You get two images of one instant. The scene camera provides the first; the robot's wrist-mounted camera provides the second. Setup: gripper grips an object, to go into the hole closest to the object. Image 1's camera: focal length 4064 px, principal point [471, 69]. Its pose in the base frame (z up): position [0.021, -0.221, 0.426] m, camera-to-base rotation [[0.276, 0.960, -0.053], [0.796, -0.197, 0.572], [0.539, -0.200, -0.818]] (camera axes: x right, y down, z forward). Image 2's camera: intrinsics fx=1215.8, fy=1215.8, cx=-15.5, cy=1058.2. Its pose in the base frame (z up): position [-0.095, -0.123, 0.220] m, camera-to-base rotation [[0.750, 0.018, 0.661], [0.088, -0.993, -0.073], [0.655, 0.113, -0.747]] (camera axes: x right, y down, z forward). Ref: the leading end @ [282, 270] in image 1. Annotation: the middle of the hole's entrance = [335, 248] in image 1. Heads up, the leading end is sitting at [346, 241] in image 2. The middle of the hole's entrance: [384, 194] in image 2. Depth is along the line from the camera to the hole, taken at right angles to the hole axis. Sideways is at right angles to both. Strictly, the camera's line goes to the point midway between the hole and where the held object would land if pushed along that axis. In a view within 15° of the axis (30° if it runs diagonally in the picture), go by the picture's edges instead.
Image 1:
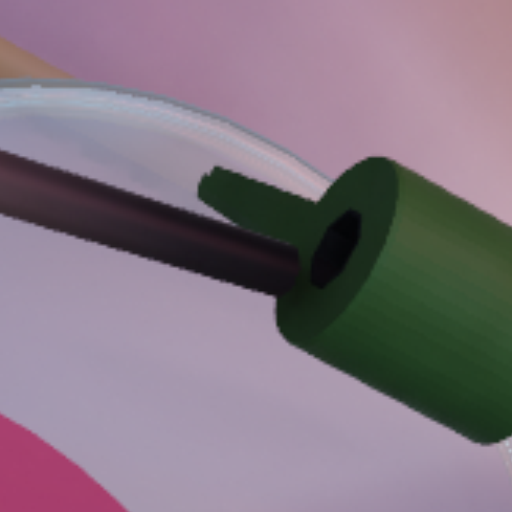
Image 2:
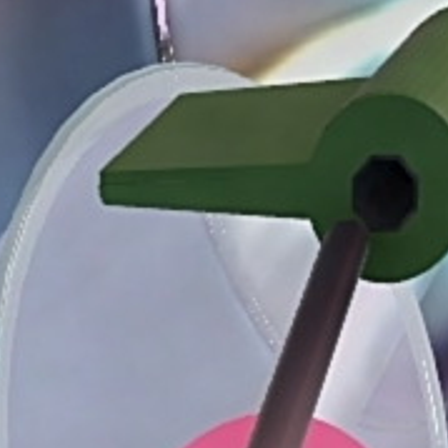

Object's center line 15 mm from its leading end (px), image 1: [134, 223]
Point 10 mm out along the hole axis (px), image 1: [236, 194]
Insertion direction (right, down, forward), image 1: [0.79, 0.46, 0.41]
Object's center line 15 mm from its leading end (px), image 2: [311, 343]
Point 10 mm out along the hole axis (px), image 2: [340, 245]
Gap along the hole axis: 1.8 mm
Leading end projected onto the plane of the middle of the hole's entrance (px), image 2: [354, 232]
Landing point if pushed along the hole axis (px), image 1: [301, 280]
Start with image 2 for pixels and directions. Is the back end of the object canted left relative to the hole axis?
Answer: No
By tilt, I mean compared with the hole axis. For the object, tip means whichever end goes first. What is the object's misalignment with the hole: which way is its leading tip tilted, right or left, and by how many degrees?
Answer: Left, 14.6 degrees
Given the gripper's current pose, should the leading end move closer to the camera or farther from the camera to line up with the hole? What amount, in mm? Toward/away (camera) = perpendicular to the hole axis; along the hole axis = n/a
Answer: 4.8 mm closer
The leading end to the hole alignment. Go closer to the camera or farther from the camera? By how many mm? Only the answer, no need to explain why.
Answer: 4.8 mm closer
